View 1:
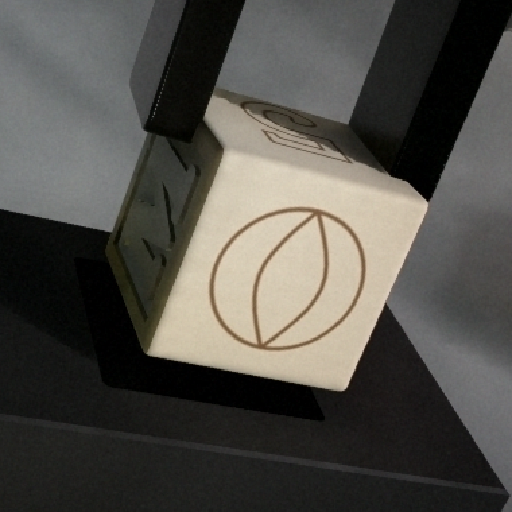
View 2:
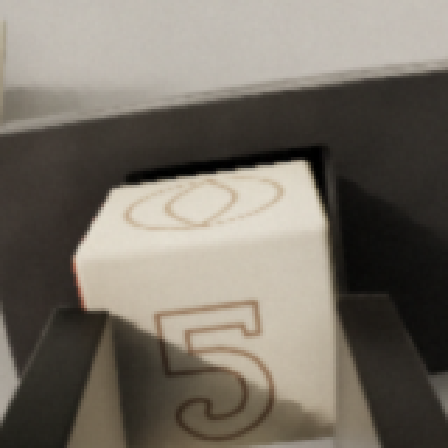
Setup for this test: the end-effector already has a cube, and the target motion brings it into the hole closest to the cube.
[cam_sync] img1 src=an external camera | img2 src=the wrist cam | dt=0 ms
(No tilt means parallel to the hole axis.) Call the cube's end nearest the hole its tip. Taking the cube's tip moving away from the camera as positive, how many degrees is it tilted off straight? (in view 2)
-4°
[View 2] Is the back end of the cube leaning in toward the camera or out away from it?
away
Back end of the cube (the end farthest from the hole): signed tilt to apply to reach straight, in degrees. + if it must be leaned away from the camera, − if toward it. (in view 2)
-4°
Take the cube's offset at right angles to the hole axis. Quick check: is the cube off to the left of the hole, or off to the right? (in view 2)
It's off to the left.
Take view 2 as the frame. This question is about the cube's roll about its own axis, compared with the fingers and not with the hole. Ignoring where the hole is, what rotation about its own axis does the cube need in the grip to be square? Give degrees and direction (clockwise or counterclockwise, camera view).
6° clockwise
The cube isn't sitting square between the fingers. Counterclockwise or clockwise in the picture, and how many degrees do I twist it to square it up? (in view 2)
Clockwise, 6°
